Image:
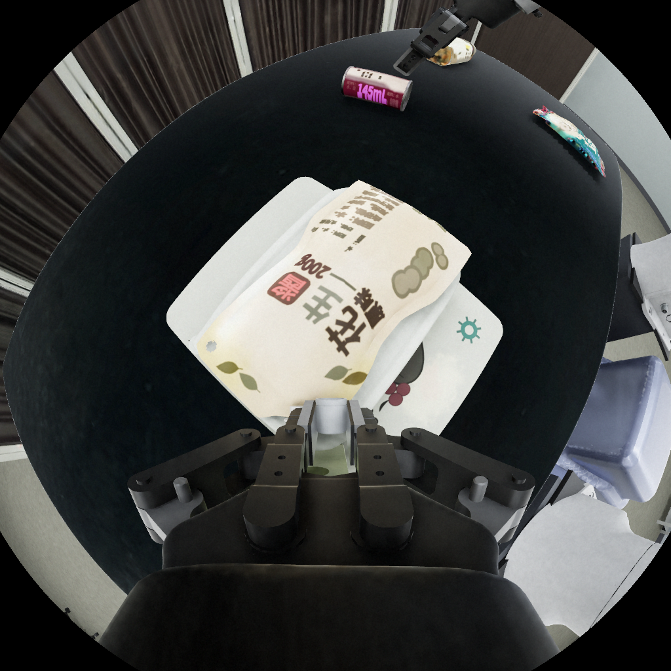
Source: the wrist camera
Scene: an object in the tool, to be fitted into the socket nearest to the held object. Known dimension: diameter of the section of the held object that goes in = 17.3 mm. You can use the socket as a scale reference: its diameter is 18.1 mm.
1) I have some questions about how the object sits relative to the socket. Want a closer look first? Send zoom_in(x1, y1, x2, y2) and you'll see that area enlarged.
zoom_in(250, 380, 370, 500)
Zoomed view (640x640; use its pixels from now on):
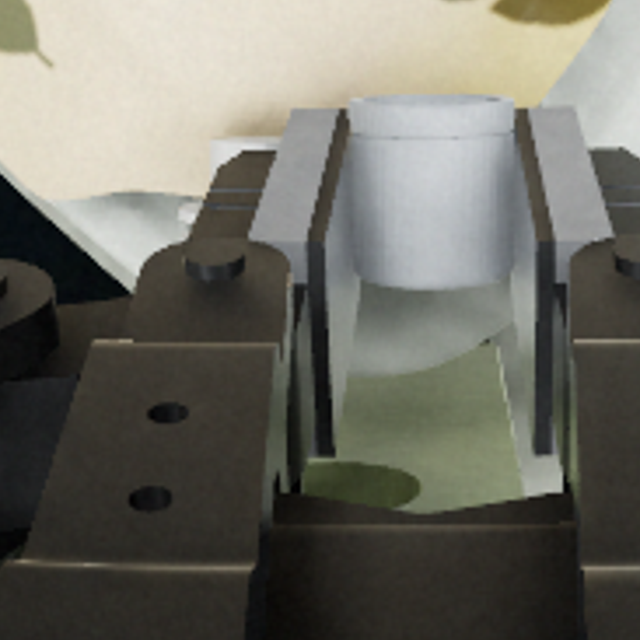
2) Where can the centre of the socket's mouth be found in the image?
(335, 487)
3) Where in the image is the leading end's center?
(433, 275)
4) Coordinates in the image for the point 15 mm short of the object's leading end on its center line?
(432, 136)
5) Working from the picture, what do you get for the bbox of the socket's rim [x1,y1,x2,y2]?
[248, 462, 422, 516]
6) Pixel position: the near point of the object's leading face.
(437, 292)
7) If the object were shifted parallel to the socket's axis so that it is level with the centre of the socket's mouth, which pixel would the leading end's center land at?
(436, 477)
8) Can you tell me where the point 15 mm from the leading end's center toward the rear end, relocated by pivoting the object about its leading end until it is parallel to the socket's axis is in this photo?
(432, 136)
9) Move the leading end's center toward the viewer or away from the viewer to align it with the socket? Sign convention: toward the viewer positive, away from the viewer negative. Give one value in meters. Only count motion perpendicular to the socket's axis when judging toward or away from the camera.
+0.003
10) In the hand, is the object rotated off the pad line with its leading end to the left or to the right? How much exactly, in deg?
0 degrees
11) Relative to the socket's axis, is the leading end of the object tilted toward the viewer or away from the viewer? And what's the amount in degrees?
away, 1 degree
